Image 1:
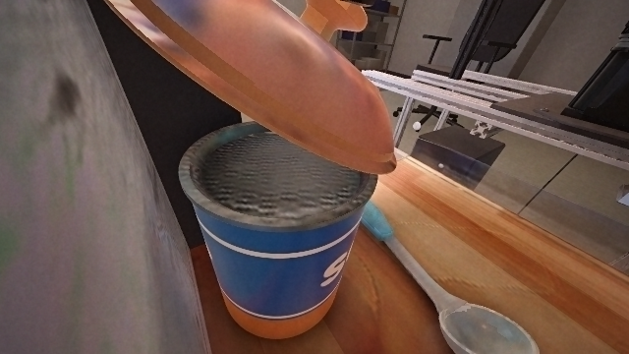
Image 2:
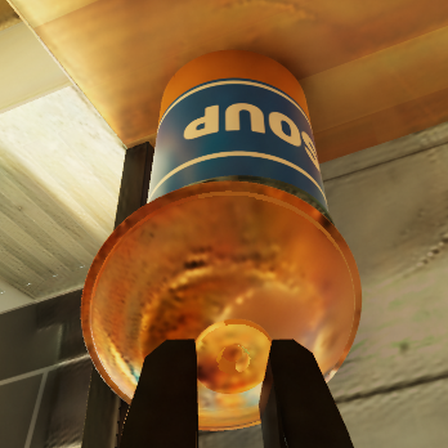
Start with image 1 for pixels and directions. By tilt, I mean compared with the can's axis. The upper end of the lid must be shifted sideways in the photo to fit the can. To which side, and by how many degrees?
Left, 28°
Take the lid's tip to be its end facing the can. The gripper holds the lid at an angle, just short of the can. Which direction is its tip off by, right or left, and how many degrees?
Left, 28 degrees
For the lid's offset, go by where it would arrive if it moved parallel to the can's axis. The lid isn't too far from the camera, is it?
Yes, it is.
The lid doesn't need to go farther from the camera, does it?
No, it doesn't.
